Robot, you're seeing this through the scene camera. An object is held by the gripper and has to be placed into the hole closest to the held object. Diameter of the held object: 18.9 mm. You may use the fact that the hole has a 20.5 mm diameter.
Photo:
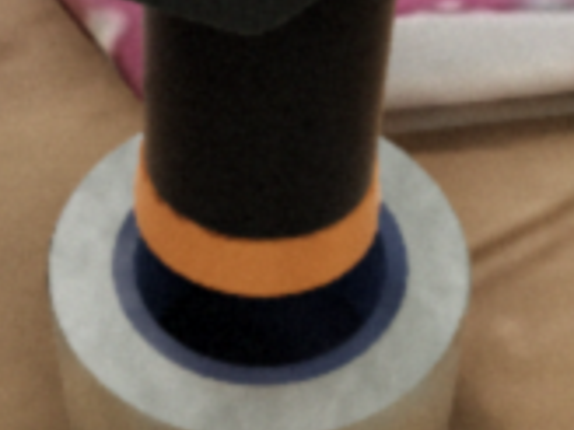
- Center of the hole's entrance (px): (261, 261)
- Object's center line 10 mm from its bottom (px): (262, 116)
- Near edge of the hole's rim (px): (262, 367)
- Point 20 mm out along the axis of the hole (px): (261, 98)
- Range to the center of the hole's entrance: 14.4 cm
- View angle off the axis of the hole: 36 degrees
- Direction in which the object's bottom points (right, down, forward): [-0.14, 0.64, 0.75]
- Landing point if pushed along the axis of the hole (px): (257, 260)
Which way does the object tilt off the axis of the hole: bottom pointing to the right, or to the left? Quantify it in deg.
3 degrees left
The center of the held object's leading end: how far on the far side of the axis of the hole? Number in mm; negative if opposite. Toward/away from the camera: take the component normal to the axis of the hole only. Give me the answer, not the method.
0
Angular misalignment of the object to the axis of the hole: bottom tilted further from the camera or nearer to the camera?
Nearer
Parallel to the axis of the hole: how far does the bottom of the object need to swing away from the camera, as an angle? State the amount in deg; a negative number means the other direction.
7
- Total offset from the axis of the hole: 0 mm
